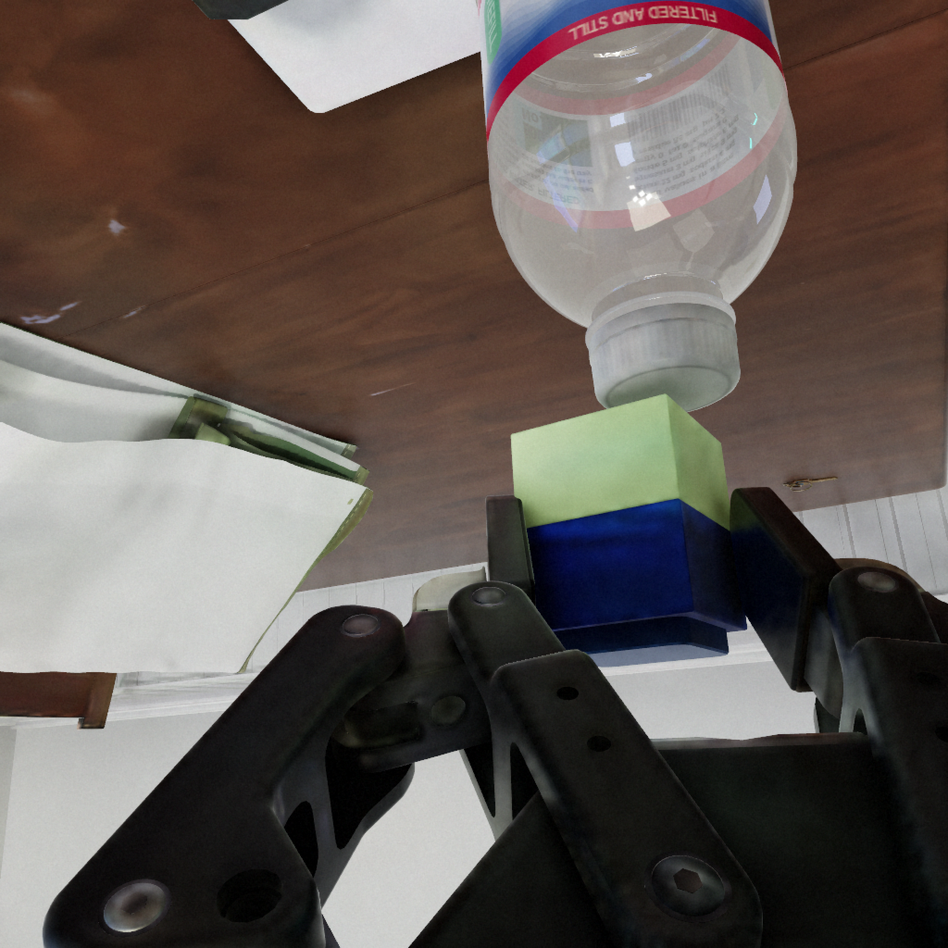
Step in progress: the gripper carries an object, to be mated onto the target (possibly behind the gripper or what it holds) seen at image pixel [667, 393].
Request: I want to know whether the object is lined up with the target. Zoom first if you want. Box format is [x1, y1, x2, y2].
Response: [350, 340, 780, 770]
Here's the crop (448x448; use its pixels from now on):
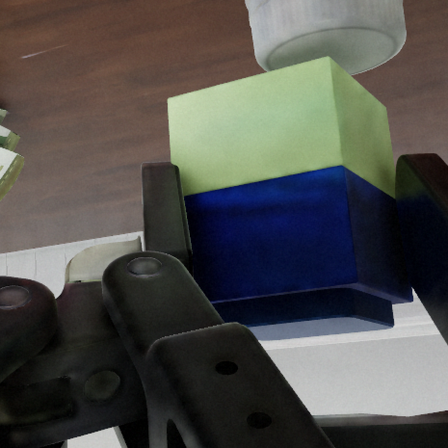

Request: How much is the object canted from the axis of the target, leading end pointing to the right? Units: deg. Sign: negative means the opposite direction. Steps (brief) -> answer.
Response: Leading end at (279, 102)
30 mm back along its center line: (295, 257)
If it were straight, that would be at (297, 257)
The difference has a component of 1.5 px to the left
At about 5.6 px/mm, that's 1.5 / 5.6 = 0.3 mm
Its rear end leans asin(0.3 / 30) = 1° that way, so its leading end points to the right
Answer: 1

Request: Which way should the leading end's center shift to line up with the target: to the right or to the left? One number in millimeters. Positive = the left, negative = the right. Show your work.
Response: Leading end at (279, 102), target at (330, 55)
Gap along the axis ≈ 6.0 mm
Pushed straight on, it lands at (276, 73)
Its miss has a component of 56.2 px to the left
Scale that way ≈ 5.37 px/mm
Offset = 56.2 / 5.37 = 10.5 mm
Answer: -10.5

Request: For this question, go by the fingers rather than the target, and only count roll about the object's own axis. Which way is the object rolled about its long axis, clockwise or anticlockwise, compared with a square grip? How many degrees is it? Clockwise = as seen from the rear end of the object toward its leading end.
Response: 32 degrees anticlockwise

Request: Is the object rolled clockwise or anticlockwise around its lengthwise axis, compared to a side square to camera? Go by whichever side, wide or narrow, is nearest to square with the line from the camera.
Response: anticlockwise

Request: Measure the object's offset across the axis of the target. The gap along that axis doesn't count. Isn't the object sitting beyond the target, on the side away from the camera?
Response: Yes

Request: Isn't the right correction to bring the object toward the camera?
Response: Yes

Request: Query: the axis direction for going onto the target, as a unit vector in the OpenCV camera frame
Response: [-0.05, -0.95, 0.31]

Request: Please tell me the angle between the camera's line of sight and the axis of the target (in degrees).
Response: 68

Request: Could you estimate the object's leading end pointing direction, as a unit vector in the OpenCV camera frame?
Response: [-0.04, -0.95, 0.32]

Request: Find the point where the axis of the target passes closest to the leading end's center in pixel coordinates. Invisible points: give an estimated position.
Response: (334, 85)

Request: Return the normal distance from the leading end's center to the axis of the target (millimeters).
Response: 11.7
